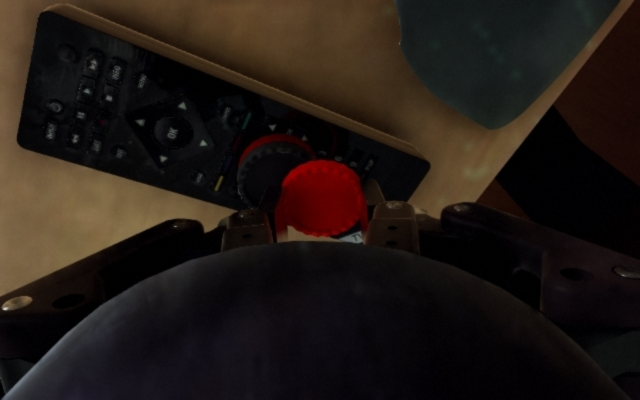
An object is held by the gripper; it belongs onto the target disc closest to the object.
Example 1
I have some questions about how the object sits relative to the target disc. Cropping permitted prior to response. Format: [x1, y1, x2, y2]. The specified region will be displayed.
[190, 0, 490, 300]
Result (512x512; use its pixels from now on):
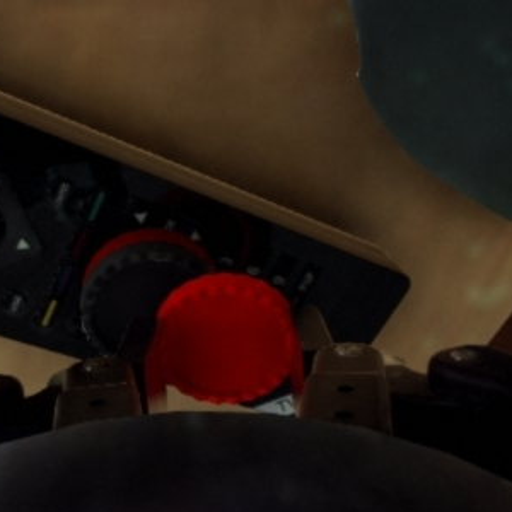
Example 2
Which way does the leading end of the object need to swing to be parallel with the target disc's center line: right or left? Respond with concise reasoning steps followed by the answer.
Leading end at (225, 332)
10 mm back along its center line: (226, 359)
If it were straight, that would be at (232, 358)
The difference has a component of 6.5 px left
At about 4.54 px/mm, that's 6.5 / 4.54 = 1.4 mm
Its tail end leans asin(1.4 / 10) = 8° that way, so its leading end points right
So: Left
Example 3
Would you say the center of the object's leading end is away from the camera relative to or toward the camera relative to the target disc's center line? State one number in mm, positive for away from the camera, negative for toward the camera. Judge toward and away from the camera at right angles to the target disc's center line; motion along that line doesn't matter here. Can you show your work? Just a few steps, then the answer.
Leading end at (225, 332), target disc at (152, 314)
Gap along the axis ≈ 7.9 mm
Pushed straight on, it lands at (219, 314)
Its miss has a component of 14.7 px away from the camera
Scale that way ≈ 3.5 px/mm
Offset = 14.7 / 3.5 = 4.2 mm
So: 4.2
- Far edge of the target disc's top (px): (166, 368)
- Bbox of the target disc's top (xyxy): [81, 252, 222, 370]
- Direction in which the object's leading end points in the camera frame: [-0.02, -0.59, 0.81]
